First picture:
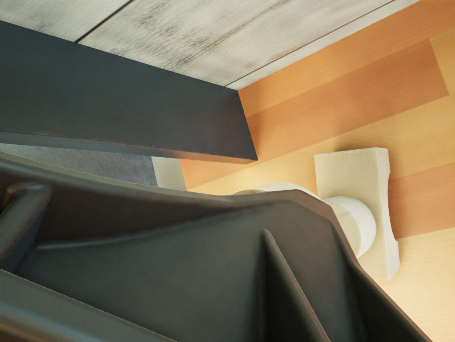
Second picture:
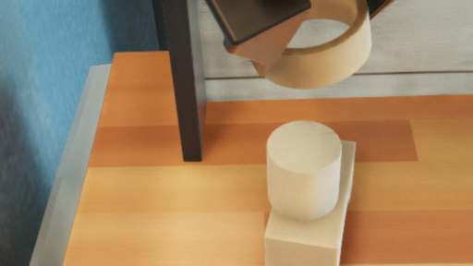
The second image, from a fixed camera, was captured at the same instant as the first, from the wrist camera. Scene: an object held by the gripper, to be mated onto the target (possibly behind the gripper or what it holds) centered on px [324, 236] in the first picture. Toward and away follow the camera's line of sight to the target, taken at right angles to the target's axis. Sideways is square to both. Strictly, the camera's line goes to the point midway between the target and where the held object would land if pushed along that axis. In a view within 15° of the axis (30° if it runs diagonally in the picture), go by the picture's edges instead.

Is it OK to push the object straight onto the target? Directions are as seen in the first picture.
Not yet. Swing the object's rear end 9° toward the viewer, pivoting on its leading end. Shift the object 3.1 mm toward the bottom of the picture and 3.2 mm away from the viewer. Then guide it straight on.
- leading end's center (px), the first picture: [285, 245]
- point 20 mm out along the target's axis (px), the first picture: [307, 245]
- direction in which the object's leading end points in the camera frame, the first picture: [0.63, -0.11, 0.77]
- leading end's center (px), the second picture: [312, 49]
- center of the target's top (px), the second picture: [303, 145]
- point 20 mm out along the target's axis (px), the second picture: [304, 106]
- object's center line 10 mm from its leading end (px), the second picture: [308, 26]
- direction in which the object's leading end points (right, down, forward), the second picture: [0.21, 0.68, 0.70]
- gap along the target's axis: 42.8 mm
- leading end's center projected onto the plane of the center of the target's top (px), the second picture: [310, 138]
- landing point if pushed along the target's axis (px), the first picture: [328, 226]

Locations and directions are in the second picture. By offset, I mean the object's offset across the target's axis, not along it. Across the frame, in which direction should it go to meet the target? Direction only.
left

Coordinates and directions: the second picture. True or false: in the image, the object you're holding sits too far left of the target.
False
